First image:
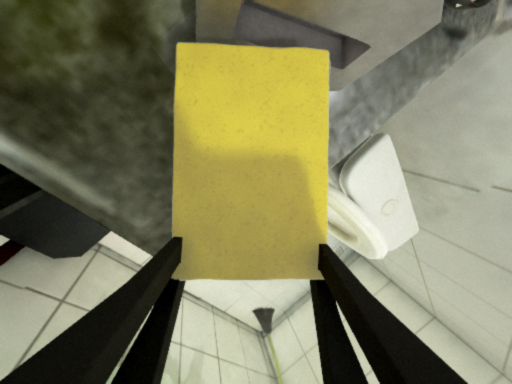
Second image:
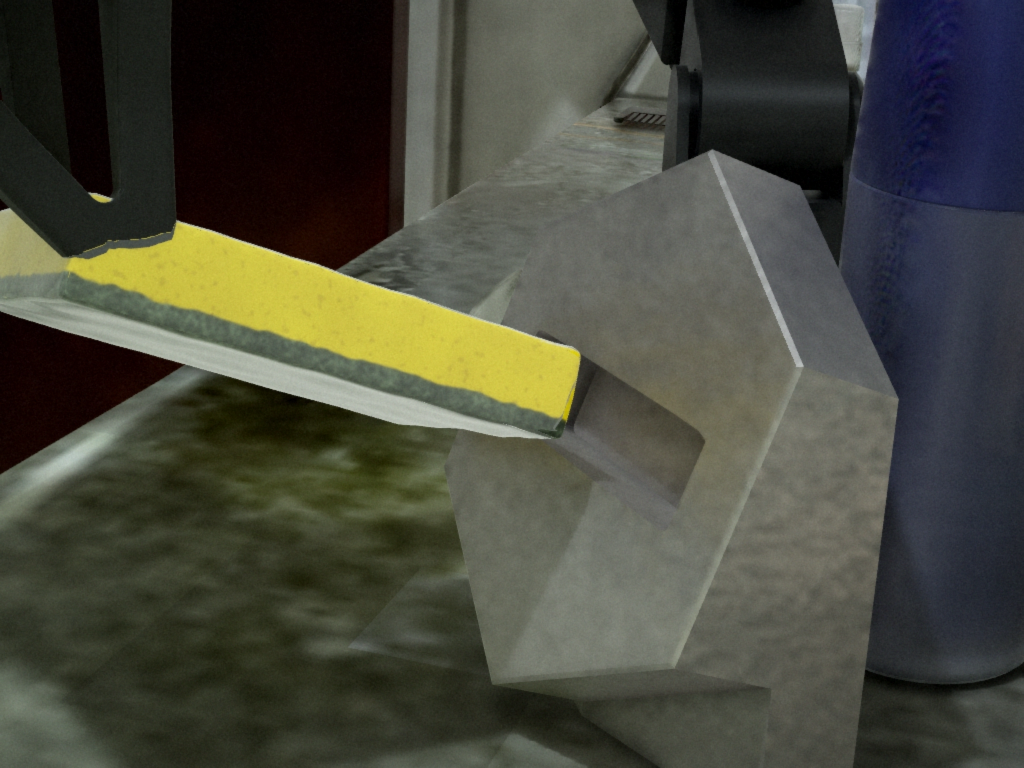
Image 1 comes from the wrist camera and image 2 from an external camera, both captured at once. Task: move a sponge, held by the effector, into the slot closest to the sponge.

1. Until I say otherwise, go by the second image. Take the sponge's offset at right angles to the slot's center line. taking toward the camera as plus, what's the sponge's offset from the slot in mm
-26.3 mm
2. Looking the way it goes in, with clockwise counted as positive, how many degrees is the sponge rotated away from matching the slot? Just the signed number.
-17
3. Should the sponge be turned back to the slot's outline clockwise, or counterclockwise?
clockwise
